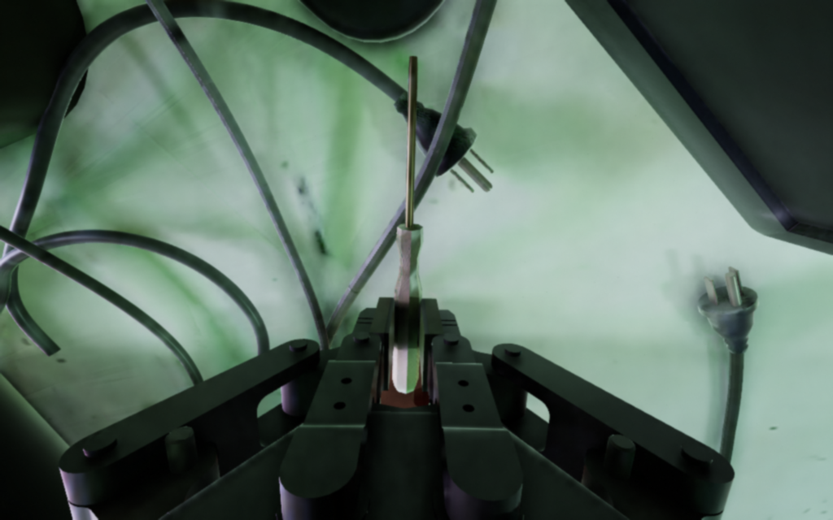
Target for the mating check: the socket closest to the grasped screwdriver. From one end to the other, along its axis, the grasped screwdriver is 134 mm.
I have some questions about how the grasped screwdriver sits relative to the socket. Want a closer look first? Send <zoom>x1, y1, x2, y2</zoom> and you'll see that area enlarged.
<zoom>340, 320, 510, 490</zoom>
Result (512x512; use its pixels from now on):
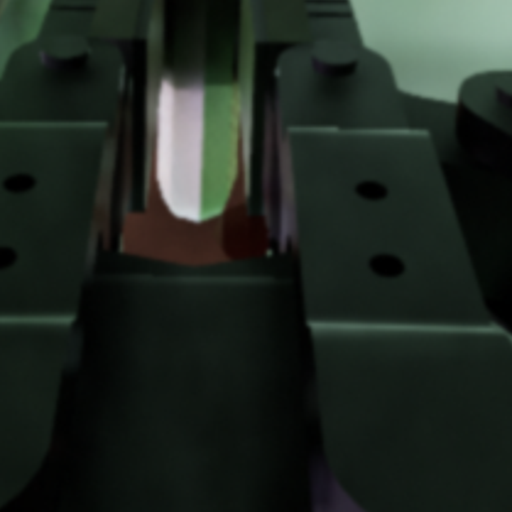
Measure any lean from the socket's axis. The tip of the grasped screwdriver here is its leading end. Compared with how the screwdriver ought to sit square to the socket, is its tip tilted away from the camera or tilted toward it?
Toward it
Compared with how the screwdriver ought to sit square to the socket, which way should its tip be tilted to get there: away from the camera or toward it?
Away from the camera
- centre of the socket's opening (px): [254, 232]
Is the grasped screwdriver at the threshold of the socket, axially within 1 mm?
no
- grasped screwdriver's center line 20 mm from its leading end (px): [198, 86]
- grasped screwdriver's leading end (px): [196, 197]
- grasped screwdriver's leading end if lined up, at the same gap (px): [254, 177]
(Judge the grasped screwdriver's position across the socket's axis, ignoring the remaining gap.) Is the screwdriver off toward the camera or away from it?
toward
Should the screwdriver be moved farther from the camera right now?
Yes
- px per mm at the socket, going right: 6.2
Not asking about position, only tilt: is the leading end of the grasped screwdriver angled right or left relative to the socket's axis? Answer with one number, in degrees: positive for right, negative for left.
-1.5
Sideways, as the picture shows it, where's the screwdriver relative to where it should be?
Too far left
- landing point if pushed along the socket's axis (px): [197, 252]
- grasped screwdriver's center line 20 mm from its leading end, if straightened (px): [195, 89]
